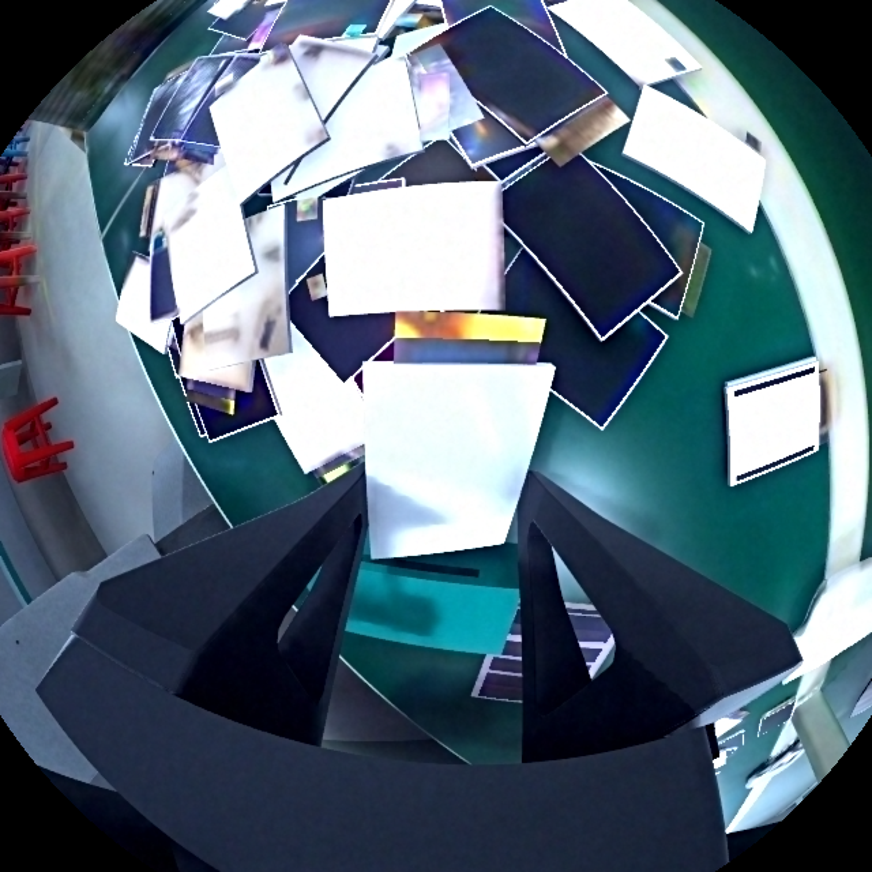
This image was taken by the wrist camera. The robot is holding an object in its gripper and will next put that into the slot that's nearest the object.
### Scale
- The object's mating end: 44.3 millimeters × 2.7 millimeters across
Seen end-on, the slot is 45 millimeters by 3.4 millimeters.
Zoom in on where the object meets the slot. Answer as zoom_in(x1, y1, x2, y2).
zoom_in(270, 300, 680, 710)
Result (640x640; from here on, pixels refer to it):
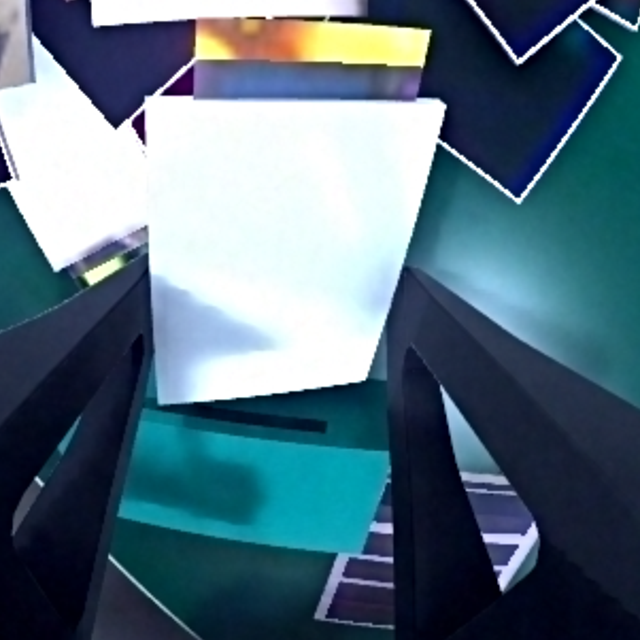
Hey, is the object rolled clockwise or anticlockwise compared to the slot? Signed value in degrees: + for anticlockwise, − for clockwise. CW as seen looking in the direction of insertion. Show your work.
Across its leading end, its midline runs from x=160, y=399 to x=360, y=377
Matched to the slot, that would run from x=164, y=368 to x=366, y=407
So it's rolled about 22° anticlockwise
Final answer: 22
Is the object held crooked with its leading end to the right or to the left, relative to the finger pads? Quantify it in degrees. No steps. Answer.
0 deg
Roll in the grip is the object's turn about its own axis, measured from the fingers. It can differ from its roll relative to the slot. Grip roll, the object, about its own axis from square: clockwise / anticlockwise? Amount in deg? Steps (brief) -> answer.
Across its leading end, its midline runs from x=160, y=399 to x=360, y=377
Square in the fingers, that would run from x=161, y=377 to x=366, y=398
So it's rolled about 16° anticlockwise
Final answer: Anticlockwise, 16 deg
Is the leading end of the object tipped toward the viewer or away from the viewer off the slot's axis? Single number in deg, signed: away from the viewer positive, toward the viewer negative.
1
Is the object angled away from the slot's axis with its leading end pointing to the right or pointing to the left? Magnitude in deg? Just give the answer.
Left, 7 deg
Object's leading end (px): x=264, y=390
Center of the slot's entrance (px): x=225, y=415
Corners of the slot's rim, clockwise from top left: x=133, y=394, x=327, y=420, x=325, y=433, x=128, y=405
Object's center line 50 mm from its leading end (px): x=297, y=180
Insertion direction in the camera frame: [0.03, 0.83, 0.55]
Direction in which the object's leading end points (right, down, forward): [-0.09, 0.83, 0.55]
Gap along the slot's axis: 10.6 mm
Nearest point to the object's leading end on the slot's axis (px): x=222, y=386
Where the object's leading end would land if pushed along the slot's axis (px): x=265, y=419
